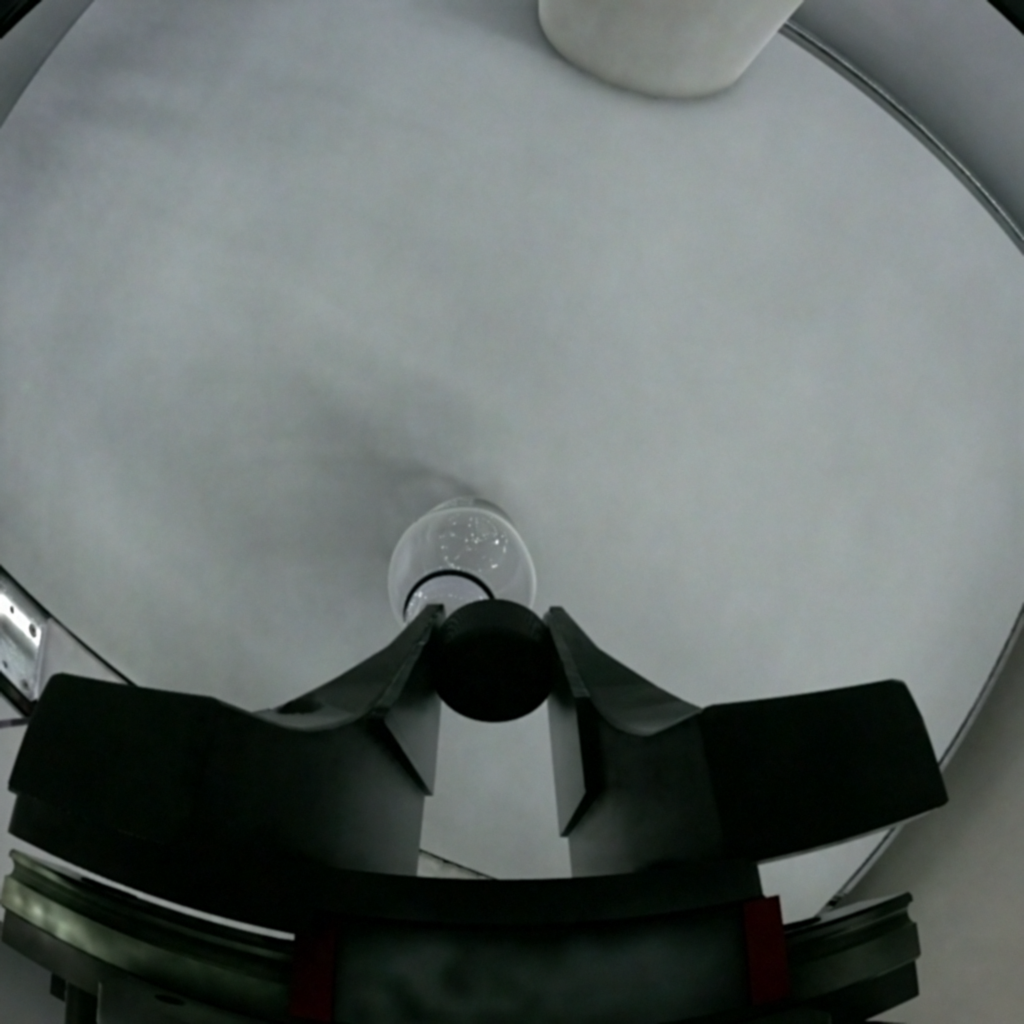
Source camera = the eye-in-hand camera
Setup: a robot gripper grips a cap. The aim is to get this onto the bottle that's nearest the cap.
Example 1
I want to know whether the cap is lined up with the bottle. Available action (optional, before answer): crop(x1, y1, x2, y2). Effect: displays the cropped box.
crop(360, 570, 680, 890)
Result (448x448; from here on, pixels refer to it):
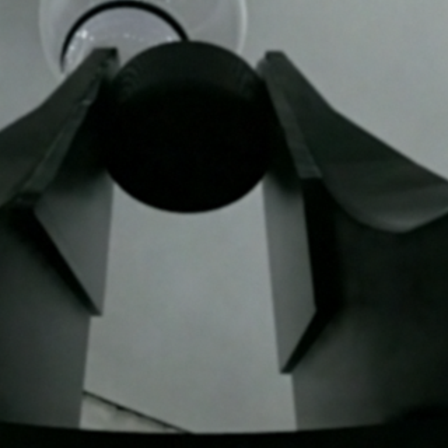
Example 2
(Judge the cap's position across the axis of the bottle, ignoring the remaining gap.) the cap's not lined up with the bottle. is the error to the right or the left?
to the right
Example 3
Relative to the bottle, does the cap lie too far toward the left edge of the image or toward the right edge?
It lies too far toward the right edge.
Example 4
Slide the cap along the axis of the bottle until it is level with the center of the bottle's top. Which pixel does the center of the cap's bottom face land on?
[188, 79]
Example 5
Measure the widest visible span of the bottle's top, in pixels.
120
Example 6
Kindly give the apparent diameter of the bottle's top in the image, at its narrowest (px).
110
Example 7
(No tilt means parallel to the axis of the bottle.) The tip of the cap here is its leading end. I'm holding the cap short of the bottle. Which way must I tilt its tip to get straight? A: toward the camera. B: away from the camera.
B
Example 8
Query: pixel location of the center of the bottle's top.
[121, 87]
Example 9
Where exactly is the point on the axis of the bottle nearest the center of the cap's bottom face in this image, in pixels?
[113, 116]
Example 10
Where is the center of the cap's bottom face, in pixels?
[187, 108]
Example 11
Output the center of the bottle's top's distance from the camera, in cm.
15.6 cm
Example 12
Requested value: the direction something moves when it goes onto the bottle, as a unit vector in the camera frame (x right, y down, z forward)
[-0.03, -0.11, 0.99]
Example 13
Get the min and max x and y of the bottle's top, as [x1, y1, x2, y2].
[63, 29, 181, 141]
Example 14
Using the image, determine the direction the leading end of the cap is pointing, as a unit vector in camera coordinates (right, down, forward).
[-0.01, -0.36, 0.93]
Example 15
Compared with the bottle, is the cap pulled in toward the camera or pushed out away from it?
Pulled in
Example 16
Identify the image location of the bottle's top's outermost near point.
[129, 30]
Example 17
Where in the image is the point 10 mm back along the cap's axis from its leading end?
[186, 141]
